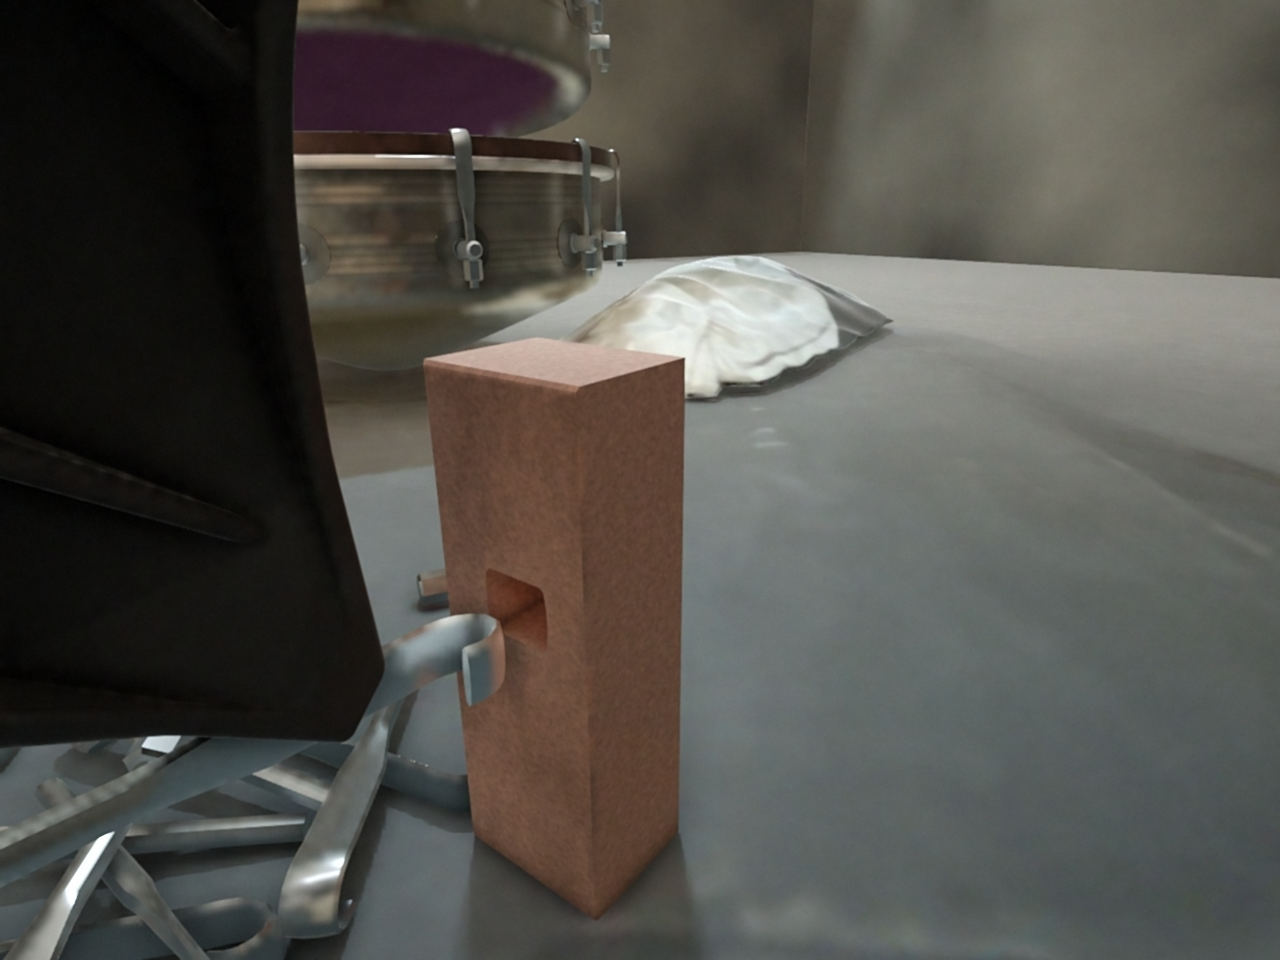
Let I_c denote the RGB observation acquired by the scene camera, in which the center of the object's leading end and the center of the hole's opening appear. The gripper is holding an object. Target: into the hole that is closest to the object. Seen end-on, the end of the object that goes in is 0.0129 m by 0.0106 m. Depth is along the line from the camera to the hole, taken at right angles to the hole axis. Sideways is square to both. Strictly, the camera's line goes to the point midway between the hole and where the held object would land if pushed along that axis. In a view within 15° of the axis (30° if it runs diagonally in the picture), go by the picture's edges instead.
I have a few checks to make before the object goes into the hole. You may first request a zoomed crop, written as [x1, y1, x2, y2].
[260, 440, 650, 830]
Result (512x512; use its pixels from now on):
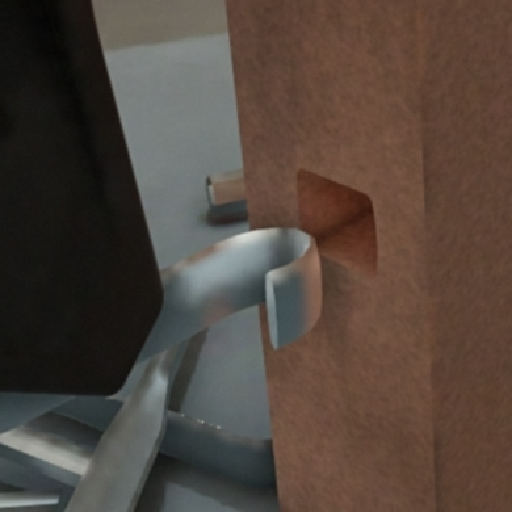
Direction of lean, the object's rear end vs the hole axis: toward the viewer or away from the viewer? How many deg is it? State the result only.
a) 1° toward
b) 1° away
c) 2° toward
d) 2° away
d
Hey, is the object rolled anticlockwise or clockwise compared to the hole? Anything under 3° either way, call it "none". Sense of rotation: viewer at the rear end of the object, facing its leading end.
none
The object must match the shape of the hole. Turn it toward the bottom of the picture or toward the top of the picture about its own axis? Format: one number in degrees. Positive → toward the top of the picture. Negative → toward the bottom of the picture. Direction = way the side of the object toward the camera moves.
-1
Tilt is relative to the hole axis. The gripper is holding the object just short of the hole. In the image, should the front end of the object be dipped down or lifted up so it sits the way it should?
up
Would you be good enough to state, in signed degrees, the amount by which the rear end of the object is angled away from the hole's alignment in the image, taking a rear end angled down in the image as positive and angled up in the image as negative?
-4°
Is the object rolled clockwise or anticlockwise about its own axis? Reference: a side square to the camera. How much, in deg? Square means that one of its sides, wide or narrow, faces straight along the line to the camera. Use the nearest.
35° clockwise
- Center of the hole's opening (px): (336, 222)
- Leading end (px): (311, 265)
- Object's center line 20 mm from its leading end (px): (172, 334)
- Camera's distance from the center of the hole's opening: 13.2 cm
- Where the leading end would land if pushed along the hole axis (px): (343, 247)
